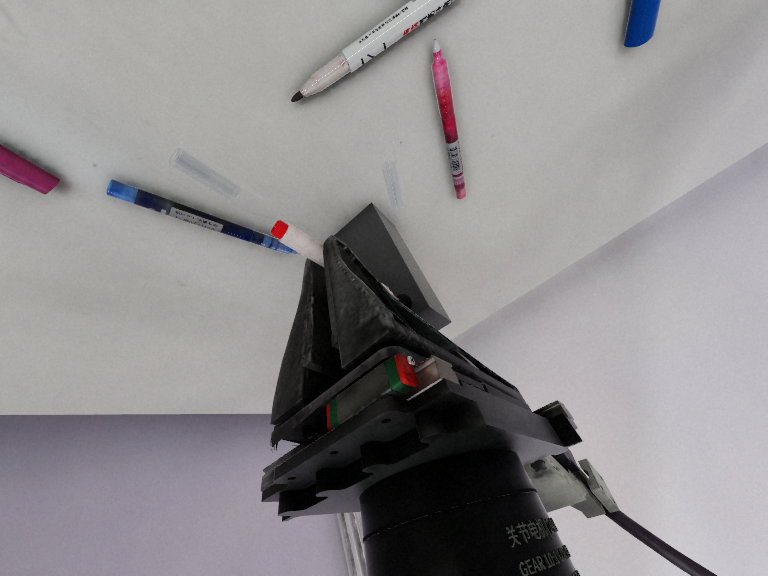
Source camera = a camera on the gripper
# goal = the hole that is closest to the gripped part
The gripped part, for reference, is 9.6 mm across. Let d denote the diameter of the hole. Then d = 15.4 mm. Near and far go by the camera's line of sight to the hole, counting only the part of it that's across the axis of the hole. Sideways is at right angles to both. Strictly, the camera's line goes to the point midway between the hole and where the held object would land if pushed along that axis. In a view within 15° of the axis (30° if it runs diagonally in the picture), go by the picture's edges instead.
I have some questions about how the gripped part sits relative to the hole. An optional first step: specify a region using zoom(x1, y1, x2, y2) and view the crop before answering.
zoom(340, 260, 440, 360)
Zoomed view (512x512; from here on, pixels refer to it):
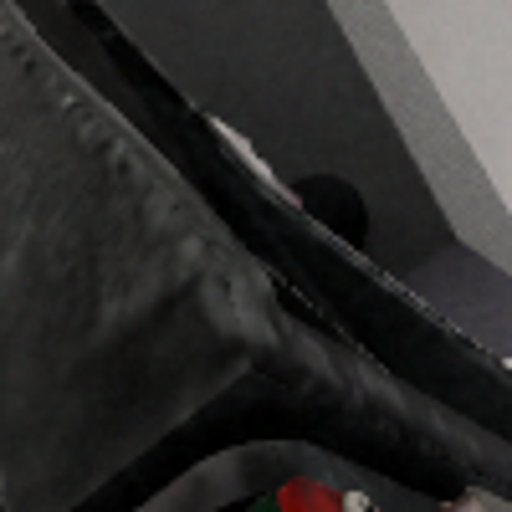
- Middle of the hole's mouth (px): [313, 231]
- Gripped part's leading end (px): [294, 216]
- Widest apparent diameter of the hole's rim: 122 px
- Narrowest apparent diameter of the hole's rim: 99 px
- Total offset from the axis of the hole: 0.6 mm
